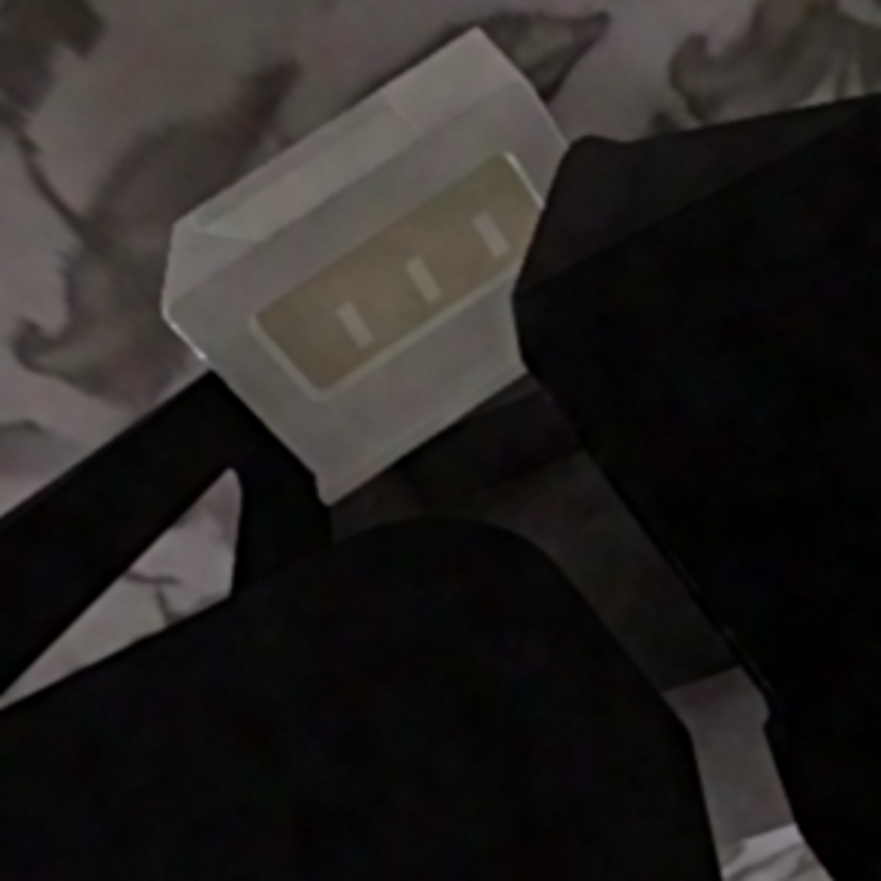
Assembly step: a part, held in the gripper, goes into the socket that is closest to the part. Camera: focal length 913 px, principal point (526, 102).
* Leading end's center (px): (471, 342)
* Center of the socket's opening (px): (539, 455)
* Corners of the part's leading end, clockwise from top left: (314, 390), (590, 205), (655, 286), (327, 509)
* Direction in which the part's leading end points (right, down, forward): [0.48, 0.77, 0.42]
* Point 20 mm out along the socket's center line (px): (471, 337)
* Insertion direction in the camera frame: [0.44, 0.86, 0.27]
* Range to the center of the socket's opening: 13.1 cm
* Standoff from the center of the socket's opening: 0.0163 m
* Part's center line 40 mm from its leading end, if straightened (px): (324, 87)
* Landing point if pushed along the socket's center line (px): (524, 433)

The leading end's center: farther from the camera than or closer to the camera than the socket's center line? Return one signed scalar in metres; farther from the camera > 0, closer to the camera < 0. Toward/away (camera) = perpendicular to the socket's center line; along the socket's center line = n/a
+0.0062

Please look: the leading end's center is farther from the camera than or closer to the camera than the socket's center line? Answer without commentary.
Farther

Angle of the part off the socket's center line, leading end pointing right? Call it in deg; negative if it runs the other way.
+5.9

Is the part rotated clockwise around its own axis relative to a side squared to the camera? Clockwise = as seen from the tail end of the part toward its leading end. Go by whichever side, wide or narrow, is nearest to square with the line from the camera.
Yes

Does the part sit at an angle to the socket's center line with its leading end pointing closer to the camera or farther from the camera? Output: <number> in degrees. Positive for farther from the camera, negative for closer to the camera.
+8.2

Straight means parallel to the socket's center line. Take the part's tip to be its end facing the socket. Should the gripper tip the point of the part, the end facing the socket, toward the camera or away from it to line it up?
Toward the camera

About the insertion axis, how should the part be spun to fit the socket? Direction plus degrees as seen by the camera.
CW 14.2°

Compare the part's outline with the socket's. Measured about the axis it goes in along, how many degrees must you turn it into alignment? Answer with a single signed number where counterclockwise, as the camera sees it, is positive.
-14.2 degrees

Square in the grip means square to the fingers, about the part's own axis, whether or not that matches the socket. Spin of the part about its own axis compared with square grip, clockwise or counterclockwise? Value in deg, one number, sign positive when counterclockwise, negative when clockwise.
+12.2
